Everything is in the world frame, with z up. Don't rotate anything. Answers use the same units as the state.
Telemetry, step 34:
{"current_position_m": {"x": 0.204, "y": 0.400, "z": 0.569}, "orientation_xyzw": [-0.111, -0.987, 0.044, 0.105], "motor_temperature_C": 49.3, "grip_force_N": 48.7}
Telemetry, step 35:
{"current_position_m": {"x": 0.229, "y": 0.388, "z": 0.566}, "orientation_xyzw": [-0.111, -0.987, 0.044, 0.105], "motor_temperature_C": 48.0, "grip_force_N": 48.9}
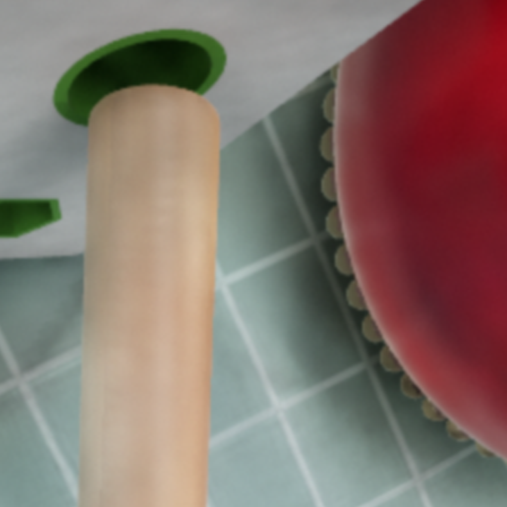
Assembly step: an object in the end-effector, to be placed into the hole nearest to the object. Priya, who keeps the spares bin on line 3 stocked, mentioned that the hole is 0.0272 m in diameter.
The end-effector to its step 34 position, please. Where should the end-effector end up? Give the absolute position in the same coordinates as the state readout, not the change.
{"x": 0.204, "y": 0.400, "z": 0.569}
